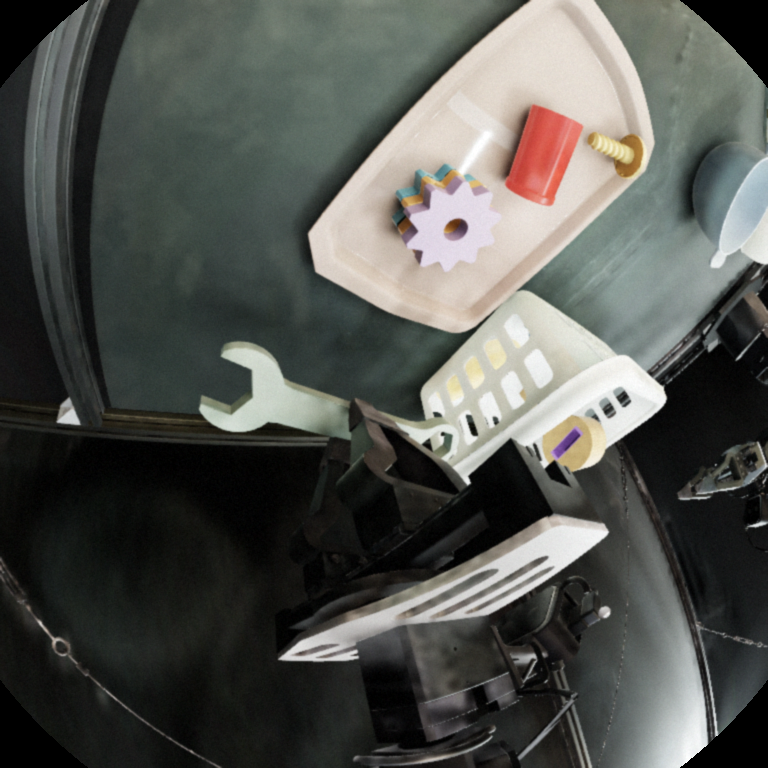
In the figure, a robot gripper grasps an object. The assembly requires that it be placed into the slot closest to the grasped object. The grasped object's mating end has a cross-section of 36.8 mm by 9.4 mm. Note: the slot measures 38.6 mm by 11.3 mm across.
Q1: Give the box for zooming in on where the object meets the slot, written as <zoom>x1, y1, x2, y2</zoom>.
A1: <zoom>240, 150, 710, 620</zoom>
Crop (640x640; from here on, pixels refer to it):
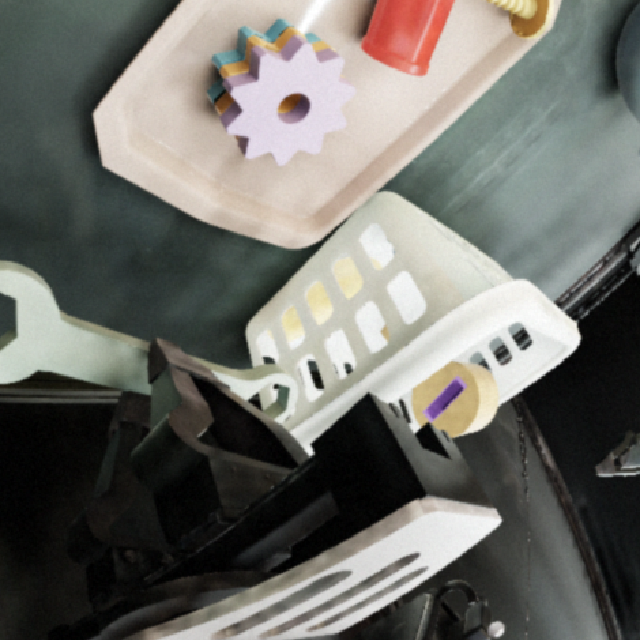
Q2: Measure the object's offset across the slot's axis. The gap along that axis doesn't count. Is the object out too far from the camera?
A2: Yes
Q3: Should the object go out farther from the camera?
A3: No
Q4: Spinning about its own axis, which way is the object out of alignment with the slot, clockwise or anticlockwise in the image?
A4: It's out anticlockwise.
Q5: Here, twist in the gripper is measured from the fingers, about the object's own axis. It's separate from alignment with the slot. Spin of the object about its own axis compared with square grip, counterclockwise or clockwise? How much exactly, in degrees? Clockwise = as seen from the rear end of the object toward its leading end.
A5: 15° counterclockwise
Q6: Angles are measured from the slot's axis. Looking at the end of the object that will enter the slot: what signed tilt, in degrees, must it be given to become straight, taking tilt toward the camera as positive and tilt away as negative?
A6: 3°
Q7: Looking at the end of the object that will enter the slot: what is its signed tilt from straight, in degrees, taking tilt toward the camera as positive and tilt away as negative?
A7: -3°
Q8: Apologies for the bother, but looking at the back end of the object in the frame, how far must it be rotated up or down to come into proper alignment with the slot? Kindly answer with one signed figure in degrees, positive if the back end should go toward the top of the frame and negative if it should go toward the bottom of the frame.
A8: -11°
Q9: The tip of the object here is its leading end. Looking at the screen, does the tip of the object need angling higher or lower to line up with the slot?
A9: Higher
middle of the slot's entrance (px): (444, 399)
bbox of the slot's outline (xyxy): [425, 378, 463, 420]
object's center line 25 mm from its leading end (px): (253, 398)
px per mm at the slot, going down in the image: 1.2
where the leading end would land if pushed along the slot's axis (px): (439, 399)
